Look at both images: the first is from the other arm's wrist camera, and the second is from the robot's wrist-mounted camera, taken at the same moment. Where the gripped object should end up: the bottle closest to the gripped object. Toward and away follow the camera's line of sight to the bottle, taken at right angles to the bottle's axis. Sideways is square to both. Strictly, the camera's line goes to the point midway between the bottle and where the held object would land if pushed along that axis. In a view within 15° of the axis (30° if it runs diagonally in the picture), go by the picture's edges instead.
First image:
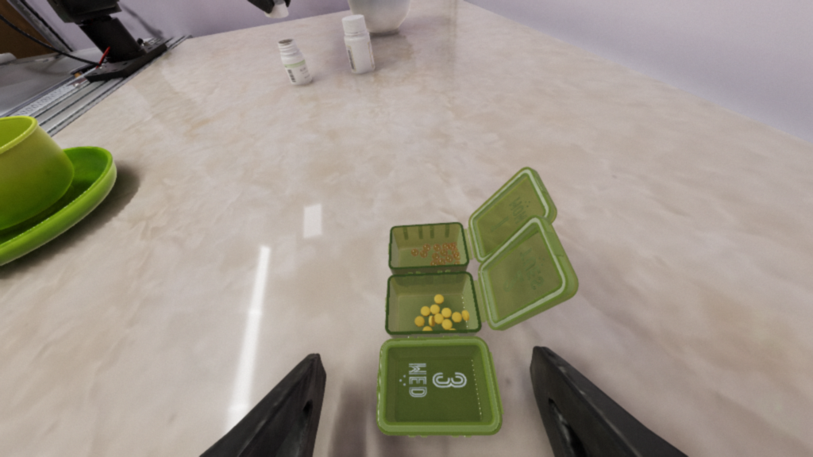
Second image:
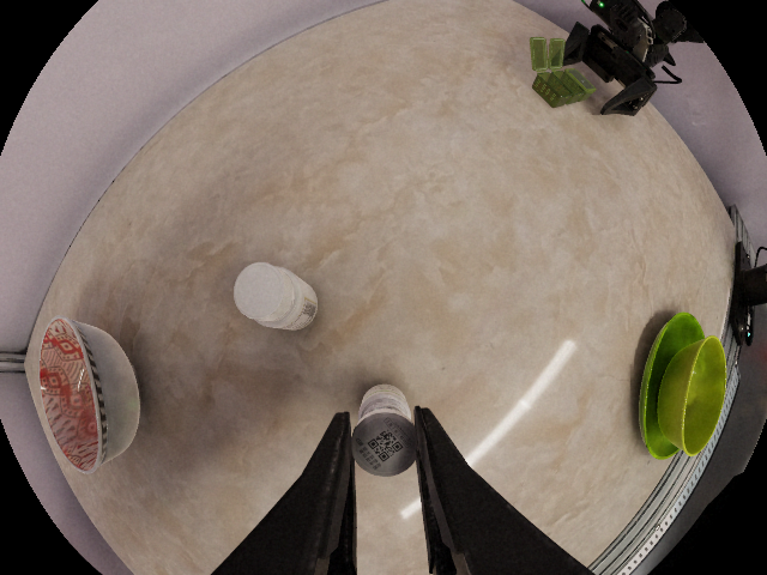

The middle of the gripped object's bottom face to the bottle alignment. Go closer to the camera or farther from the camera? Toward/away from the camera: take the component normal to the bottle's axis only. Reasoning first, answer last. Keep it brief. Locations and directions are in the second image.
The second image: leading end at [385, 439], bottle at [384, 427]
The first image: leading end at [277, 14], bottle at [285, 41]
Let g be the gap along the axis, d the offset away from the second image's camera, and s the offset to the right in the second image
s ≈ 0.0 mm
In the second image it looks 5.3 mm out along the axis: 0.31 g + 0.95 d = 5.3
In the first image it looks 25.2 mm out along the axis: 0.98 g + 0.14 d - 0.11 s = 25.2
Solving: g = 26.1 mm, d = -2.9 mm
Answer: farther
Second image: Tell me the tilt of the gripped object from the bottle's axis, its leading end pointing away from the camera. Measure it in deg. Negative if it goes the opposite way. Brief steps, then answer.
Leading end at [385, 439]
10 mm back along its center line: [385, 444]
If it were straight, that would be at [385, 449]
The difference has a component of 4.3 px closer to the camera
At about 2.41 px/mm, that's 4.3 / 2.41 = 1.8 mm
Its rear end leans asin(1.8 / 10) = 10° that way, so its leading end points farther from the camera
Answer: 10
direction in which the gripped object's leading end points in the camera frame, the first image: [-0.06, 0.55, 0.83]
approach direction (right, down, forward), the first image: [0.10, 0.62, 0.78]
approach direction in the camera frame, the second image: [0.00, 0.18, 0.98]
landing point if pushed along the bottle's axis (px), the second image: [384, 421]
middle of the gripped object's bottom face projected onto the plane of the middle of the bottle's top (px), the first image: [287, 41]
